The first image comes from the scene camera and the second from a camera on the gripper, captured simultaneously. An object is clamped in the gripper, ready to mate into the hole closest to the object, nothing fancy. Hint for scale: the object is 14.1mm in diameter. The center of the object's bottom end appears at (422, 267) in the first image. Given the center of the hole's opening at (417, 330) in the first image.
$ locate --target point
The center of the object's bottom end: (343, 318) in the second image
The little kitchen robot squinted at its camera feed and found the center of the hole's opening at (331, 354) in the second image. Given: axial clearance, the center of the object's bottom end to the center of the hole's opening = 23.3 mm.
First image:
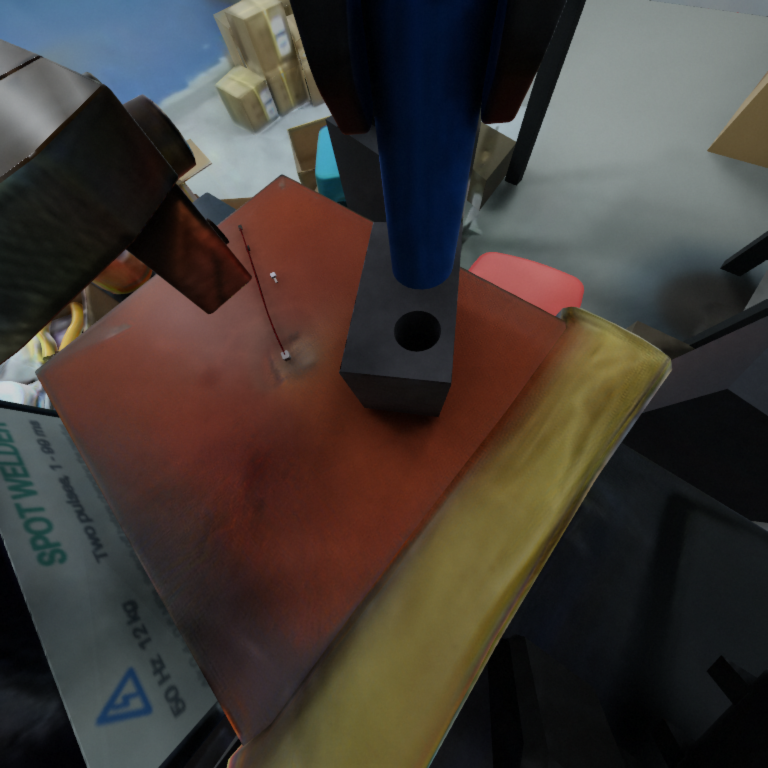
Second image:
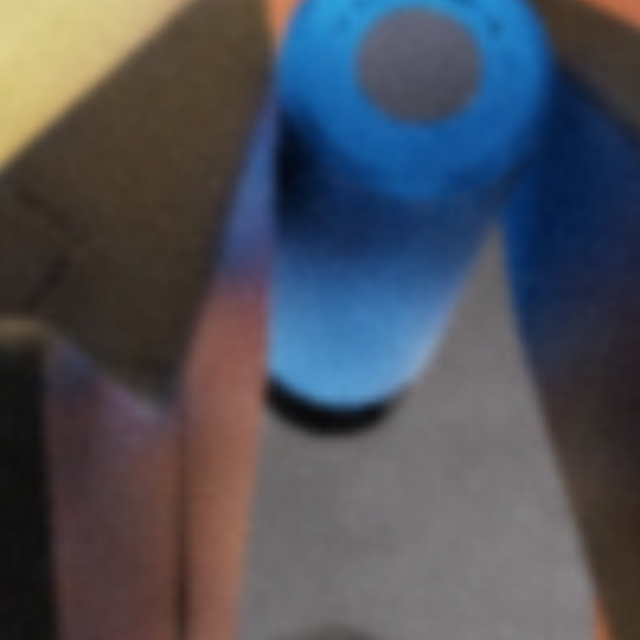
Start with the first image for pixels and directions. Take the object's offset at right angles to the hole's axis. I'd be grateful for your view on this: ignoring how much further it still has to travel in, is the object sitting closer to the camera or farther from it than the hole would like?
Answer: farther

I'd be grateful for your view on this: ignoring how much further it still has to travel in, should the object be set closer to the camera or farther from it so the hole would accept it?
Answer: closer
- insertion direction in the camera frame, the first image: [0.11, 0.34, 0.93]
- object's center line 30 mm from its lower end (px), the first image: (426, 89)

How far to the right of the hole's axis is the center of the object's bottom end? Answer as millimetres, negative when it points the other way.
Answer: 1

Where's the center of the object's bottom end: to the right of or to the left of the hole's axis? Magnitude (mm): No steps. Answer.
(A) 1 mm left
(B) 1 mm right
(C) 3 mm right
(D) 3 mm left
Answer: B
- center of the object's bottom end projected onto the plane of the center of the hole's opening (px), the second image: (324, 385)
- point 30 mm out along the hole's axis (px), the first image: (418, 254)
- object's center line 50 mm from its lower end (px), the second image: (419, 62)
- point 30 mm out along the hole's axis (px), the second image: (359, 257)
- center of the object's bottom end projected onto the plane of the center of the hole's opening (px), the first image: (420, 323)

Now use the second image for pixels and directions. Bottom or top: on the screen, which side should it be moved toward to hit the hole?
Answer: top

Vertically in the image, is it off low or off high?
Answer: Low

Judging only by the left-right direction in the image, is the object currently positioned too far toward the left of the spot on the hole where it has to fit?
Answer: Yes

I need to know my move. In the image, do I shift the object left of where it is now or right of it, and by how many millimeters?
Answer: Right of it, 1 mm
